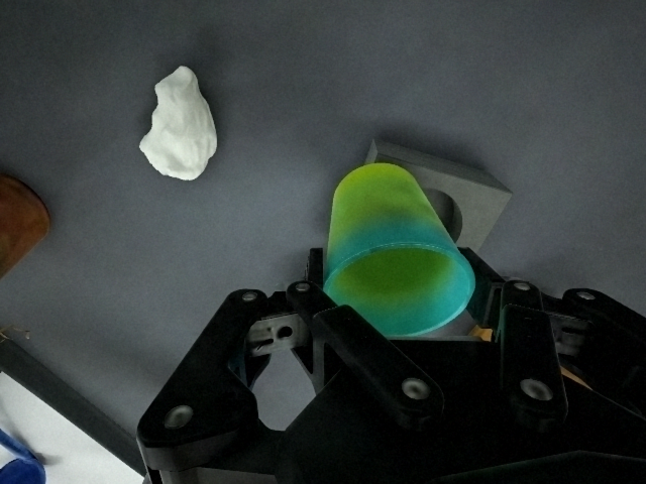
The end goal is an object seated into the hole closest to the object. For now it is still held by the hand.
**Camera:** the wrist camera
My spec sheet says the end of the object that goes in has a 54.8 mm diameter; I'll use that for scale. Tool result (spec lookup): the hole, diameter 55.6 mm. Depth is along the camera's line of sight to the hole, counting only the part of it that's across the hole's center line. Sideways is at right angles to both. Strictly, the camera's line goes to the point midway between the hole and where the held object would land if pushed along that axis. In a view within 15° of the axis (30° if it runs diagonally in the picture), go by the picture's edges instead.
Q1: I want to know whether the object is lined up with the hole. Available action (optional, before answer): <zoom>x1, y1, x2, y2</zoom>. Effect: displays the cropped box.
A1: <zoom>190, 50, 540, 400</zoom>
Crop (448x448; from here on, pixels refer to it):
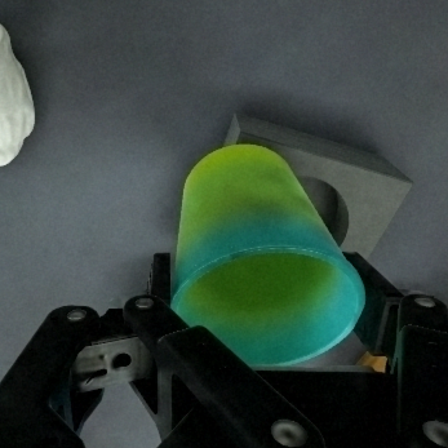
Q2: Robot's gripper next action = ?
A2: Tilt the object's rear end 13° towards the camera, pivoting on its leading end. Move the object 19.6 mm right and 31.4 mm away from the camera. Then slide it straight in.
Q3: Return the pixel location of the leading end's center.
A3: (237, 190)
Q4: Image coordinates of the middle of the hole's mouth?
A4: (292, 227)
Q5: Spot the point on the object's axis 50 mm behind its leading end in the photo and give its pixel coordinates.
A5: (253, 265)
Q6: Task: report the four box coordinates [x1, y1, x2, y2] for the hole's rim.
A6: [237, 176, 349, 273]
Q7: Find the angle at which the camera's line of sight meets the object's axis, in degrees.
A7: 36°
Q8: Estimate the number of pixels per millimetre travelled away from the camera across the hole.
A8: 1.7
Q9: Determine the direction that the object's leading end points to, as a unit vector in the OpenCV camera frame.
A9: [0.00, -0.67, 0.74]
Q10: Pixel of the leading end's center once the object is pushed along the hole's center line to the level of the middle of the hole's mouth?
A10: (236, 185)
